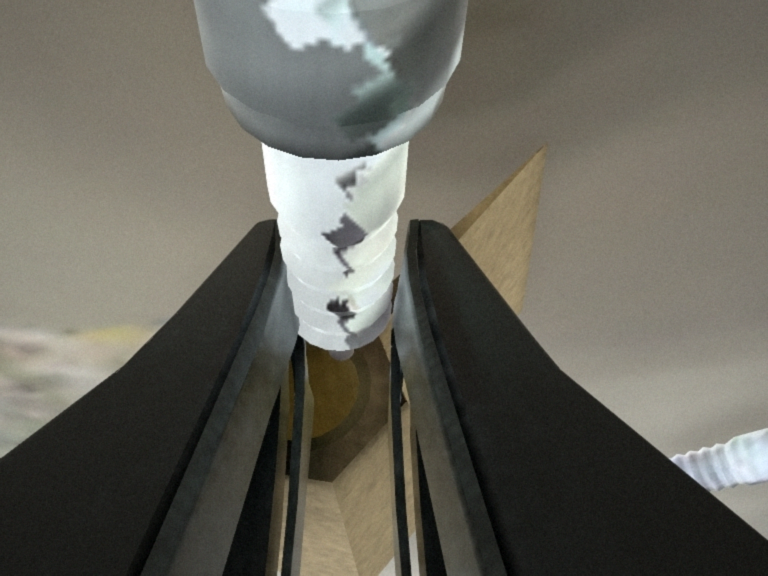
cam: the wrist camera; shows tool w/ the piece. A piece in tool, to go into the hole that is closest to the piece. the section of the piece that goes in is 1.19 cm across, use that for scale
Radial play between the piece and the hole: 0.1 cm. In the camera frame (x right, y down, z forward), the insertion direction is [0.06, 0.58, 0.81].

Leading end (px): (341, 349)
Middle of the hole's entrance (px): (300, 386)
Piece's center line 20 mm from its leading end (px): (338, 242)
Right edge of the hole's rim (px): (357, 372)
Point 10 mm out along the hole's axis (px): (287, 343)
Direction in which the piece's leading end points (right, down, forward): [-0.03, 0.57, 0.82]
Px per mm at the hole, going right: 8.4
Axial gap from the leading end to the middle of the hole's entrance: 5.3 mm
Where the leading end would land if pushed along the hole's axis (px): (345, 372)

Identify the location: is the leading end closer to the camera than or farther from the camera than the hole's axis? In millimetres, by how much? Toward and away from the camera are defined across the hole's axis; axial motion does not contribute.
0.4 mm farther

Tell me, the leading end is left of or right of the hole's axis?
Right

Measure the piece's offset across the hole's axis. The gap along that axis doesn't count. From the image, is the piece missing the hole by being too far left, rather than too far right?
No

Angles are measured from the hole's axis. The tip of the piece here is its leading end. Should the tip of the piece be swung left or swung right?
It should be swung right.

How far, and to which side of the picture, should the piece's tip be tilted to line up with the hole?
5° to the right

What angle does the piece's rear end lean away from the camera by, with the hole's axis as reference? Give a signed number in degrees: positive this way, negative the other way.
-2

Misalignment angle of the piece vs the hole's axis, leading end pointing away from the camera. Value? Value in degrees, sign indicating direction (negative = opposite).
2
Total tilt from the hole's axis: 5°
